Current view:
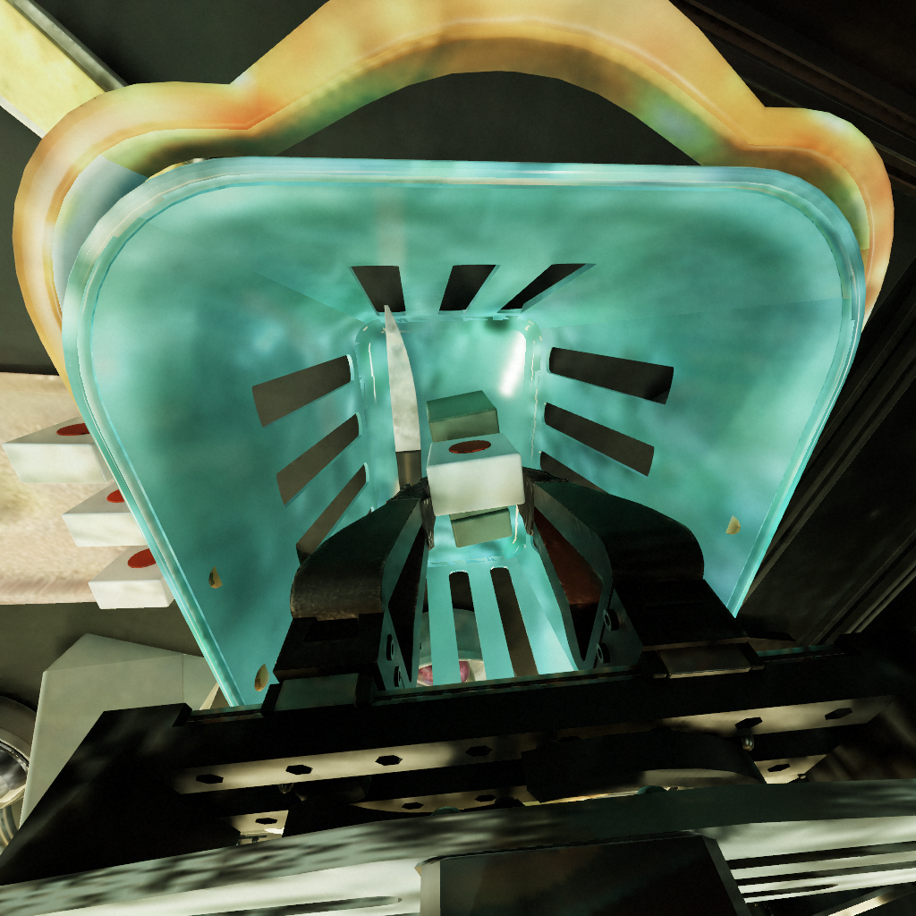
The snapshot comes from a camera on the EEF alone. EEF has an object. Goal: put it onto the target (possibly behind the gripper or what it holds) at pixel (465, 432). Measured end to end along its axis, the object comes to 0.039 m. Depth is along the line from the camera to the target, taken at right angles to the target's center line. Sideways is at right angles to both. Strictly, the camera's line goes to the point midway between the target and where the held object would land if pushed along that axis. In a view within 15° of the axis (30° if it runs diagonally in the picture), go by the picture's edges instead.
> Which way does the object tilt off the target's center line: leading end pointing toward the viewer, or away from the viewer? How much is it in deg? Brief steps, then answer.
If it were straight, the object would be seen about 27° from end-on
It's seen about 16° from end-on
Its tail end leans 27 - 16 = 11° toward the viewer, so its leading end points away from the viewer
Final answer: 11 deg away
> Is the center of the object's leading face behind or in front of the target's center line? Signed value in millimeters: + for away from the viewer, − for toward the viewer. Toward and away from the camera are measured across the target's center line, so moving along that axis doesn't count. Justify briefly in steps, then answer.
Leading end at [469, 457], target at [465, 432]
Gap along the axis ≈ 16.6 mm
Pushed straight on, it lands at [464, 444]
Its miss has a component of 10.5 px away from the viewer
Scale that way ≈ 1.76 px/mm
Offset = 10.5 / 1.76 = 6.0 mm
Final answer: 6.0
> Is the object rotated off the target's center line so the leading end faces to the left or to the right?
Right
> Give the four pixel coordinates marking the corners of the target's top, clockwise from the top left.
[428, 421], [497, 407], [501, 442], [435, 456]
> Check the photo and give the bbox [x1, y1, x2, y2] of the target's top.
[428, 407, 501, 456]
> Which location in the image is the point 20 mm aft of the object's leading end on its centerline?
[472, 470]
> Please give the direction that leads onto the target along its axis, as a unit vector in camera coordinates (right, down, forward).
[-0.13, -0.42, 0.90]
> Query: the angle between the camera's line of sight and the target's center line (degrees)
22
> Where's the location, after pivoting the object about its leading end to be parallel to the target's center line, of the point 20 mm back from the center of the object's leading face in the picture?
[477, 477]
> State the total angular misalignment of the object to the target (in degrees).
11
